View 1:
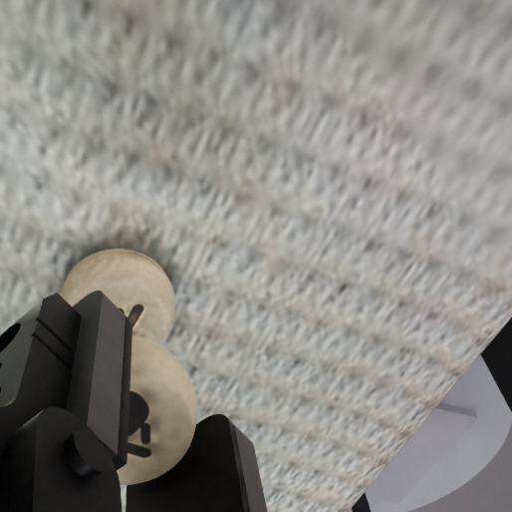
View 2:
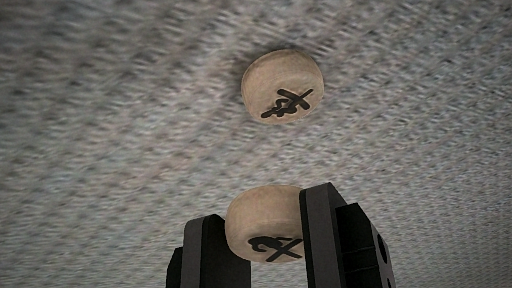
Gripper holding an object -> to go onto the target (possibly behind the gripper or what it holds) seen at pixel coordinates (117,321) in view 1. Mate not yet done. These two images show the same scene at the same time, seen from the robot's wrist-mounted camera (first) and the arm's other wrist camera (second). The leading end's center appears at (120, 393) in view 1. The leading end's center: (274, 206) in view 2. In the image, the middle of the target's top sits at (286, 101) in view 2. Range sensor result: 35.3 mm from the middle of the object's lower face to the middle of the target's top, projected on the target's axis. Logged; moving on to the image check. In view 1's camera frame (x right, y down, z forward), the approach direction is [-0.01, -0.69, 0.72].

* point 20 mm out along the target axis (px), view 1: (119, 386)
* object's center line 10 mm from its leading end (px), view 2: (276, 243)

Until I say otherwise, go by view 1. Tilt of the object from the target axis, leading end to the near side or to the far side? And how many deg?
11° to the far side

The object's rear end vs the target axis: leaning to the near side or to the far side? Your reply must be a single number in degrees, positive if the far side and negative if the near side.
-11

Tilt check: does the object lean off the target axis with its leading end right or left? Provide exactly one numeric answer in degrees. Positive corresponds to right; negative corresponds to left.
2

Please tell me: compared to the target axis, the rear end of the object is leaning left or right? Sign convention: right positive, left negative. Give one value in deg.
-2
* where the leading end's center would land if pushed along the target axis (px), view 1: (117, 270)
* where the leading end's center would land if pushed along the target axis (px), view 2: (244, 101)

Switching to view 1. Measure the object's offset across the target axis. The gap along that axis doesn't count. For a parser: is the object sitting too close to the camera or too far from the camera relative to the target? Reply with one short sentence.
It is too close to the camera.
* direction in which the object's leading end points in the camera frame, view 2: [-0.03, -0.81, 0.58]
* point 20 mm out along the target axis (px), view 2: (305, 155)

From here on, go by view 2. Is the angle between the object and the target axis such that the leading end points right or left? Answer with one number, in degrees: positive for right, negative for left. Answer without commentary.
11

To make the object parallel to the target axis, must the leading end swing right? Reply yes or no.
no
